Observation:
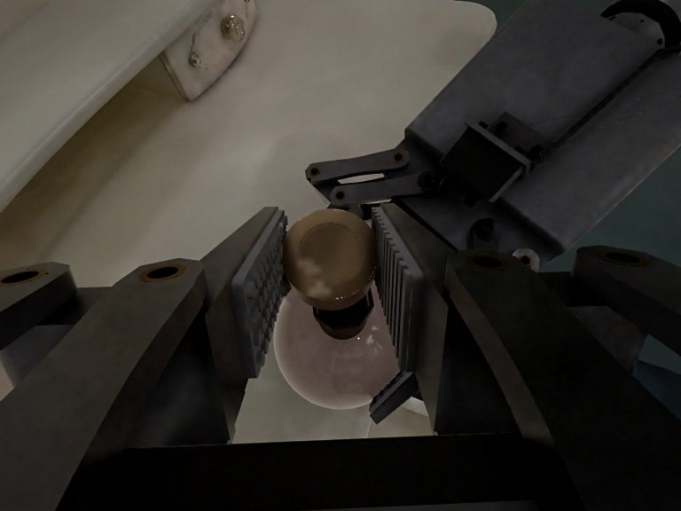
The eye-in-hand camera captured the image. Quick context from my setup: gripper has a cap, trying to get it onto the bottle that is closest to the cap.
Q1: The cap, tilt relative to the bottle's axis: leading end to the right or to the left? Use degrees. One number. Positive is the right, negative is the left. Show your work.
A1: Leading end at (331, 267)
10 mm back along its center line: (330, 256)
If it were straight, that would be at (330, 255)
The difference has a component of 0.2 px to the right
At about 3.28 px/mm, that's 0.2 / 3.28 = 0.1 mm
Its top leans asin(0.1 / 10) = 1° that way, so its leading end points to the left
=> -1
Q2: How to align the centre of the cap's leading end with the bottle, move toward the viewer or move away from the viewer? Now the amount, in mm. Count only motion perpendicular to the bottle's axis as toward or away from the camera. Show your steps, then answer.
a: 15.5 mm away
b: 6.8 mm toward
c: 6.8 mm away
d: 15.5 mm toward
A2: Leading end at (331, 267), bottle at (342, 297)
Gap along the axis ≈ 14.3 mm
Pushed straight on, it lands at (332, 281)
Its miss has a component of 17.5 px away from the viewer
Scale that way ≈ 2.59 px/mm
Offset = 17.5 / 2.59 = 6.8 mm
=> b
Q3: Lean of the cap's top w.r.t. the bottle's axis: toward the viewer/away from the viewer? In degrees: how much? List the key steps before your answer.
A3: If it were straight, the cap would be seen about 21° from end-on
It's seen about 19° from end-on
Its top leans 21 - 19 = 2° toward the viewer, so its leading end points away from the viewer
=> 2 deg toward
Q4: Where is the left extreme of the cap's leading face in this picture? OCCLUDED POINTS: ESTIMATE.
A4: (287, 270)
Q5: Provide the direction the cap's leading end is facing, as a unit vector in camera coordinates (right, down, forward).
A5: [0.00, 0.36, 0.93]
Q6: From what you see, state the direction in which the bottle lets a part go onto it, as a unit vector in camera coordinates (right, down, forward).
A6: [0.01, 0.39, 0.92]
